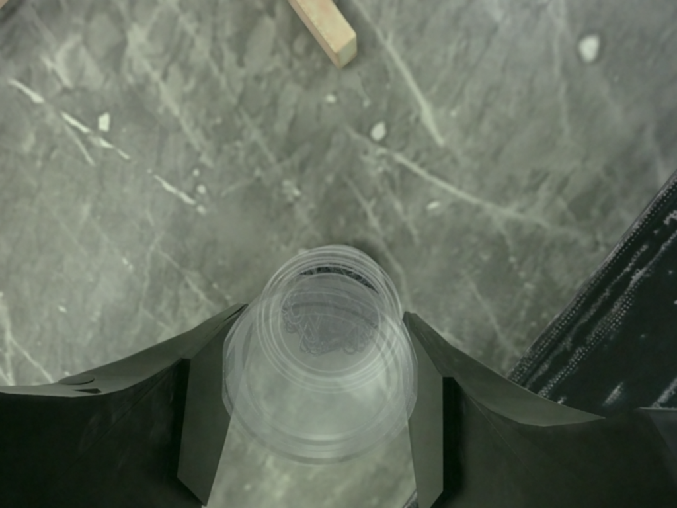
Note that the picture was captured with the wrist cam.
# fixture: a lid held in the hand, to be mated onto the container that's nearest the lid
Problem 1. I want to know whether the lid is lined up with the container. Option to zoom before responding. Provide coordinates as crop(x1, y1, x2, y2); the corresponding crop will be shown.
crop(220, 238, 490, 508)
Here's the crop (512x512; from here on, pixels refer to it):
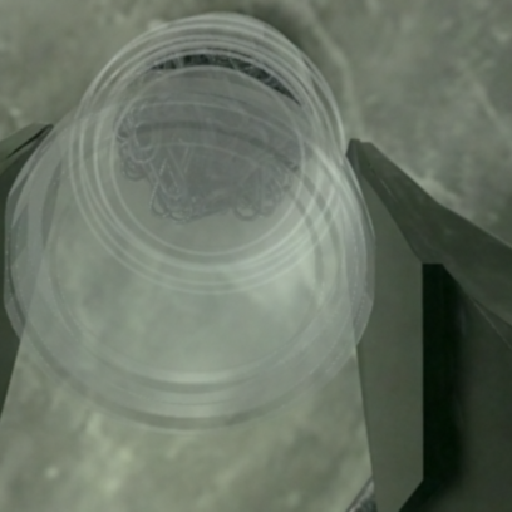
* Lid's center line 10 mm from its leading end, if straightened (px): (185, 262)
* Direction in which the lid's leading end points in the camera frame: [0.04, -0.21, 0.98]
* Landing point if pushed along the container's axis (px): (205, 173)
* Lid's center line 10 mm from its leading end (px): (186, 266)
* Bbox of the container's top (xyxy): [92, 49, 322, 272]
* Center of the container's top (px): (206, 163)
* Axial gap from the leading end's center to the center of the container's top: 32.3 mm
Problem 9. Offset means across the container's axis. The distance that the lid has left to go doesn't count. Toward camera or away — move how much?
2.1 mm toward the camera.
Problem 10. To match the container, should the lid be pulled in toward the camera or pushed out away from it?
Pulled in
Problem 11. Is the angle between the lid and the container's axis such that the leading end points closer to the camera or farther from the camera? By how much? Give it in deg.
Closer, 3.6°
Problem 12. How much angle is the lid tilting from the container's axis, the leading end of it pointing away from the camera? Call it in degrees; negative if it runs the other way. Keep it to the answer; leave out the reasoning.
-3.6
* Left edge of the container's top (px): (93, 137)
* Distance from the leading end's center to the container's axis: 2.1 mm
